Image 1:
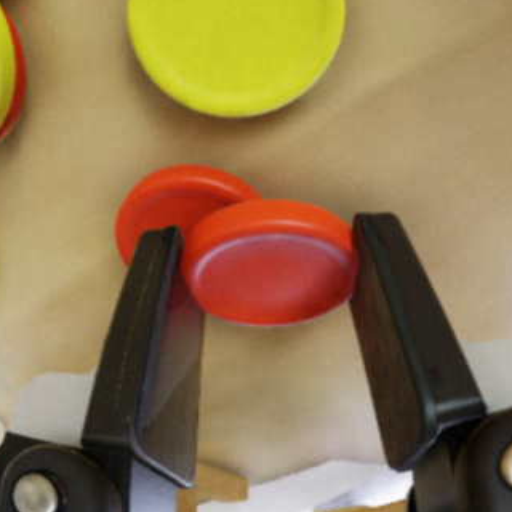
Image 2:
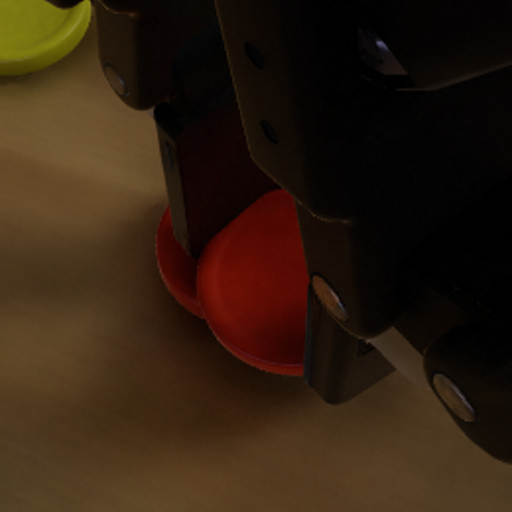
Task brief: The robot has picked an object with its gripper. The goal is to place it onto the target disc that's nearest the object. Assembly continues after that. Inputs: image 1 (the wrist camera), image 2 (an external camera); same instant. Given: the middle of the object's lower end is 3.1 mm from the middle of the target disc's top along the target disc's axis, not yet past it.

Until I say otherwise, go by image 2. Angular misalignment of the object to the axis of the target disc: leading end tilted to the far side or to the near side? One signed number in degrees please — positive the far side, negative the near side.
7
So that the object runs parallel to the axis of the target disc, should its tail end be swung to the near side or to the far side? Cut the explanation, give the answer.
far side
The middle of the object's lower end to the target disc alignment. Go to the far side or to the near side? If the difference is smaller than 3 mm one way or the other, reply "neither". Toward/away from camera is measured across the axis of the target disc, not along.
far side
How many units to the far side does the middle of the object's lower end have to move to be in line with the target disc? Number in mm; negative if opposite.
11.4
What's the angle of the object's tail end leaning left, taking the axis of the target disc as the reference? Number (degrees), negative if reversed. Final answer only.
8
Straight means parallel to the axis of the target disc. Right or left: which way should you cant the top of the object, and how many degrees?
Right, 8 degrees
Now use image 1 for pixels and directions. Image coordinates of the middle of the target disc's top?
(193, 251)
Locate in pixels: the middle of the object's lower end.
(270, 260)
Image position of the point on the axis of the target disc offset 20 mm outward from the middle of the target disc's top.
(176, 337)
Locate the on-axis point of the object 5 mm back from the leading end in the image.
(271, 283)
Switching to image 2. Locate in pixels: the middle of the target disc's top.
(245, 235)
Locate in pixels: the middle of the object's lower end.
(297, 285)
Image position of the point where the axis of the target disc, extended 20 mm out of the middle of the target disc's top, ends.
(245, 168)
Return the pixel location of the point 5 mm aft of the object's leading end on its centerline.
(294, 273)
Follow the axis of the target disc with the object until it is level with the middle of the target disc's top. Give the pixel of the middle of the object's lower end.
(296, 294)
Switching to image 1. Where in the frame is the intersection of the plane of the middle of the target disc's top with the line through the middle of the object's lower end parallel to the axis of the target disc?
(270, 249)
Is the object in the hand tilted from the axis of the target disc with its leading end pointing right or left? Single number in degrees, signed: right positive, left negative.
-2
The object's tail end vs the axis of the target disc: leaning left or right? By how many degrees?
right, 2°
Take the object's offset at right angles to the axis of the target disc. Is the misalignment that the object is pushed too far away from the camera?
No
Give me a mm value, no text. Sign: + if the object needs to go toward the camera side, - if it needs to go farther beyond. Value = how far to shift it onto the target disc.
-2.3
